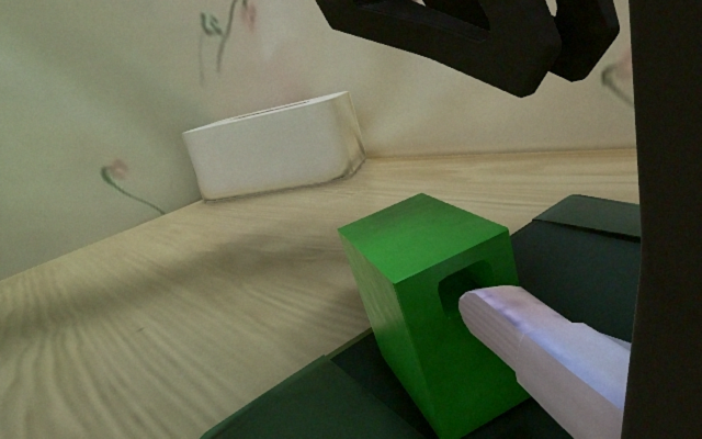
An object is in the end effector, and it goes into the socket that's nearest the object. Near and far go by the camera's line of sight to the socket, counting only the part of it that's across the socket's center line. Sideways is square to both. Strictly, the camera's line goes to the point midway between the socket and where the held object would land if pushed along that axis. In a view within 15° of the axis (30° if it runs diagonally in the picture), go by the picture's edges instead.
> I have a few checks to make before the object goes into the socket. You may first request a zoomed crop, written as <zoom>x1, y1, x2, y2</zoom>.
<zoom>410, 179, 670, 439</zoom>
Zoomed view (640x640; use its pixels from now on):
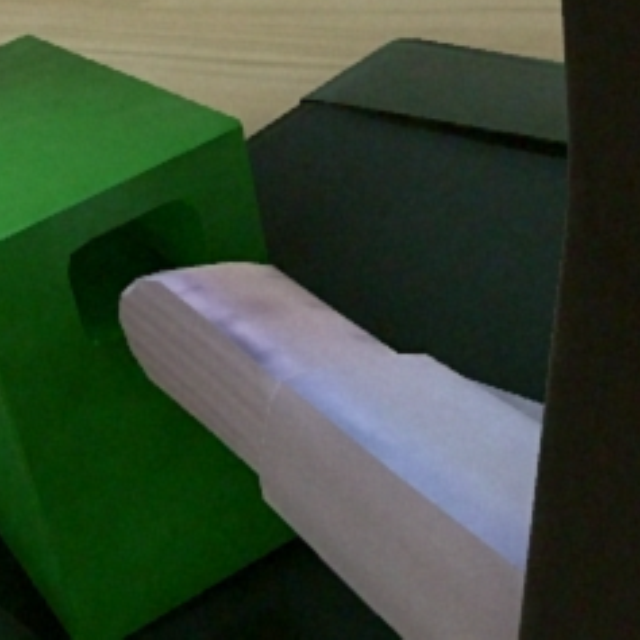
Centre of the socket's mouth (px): (141,271)
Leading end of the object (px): (178,296)
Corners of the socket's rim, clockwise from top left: (61,253), (194,188), (215,287), (89,352)
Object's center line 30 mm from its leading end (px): (441,501)
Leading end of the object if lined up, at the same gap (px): (174,294)
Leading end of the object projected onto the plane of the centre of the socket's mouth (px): (145,273)

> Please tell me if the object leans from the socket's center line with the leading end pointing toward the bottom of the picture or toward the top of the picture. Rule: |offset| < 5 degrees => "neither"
neither

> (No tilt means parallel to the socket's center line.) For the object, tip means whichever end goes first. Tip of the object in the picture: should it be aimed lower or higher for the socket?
lower

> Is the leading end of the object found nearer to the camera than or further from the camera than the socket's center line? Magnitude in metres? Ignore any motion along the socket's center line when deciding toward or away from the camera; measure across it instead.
Further, 0.001 m

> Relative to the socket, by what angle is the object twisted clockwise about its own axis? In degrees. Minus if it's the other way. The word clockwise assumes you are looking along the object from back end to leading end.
19

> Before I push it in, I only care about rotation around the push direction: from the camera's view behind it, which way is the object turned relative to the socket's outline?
Clockwise
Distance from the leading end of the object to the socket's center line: 0.001 m
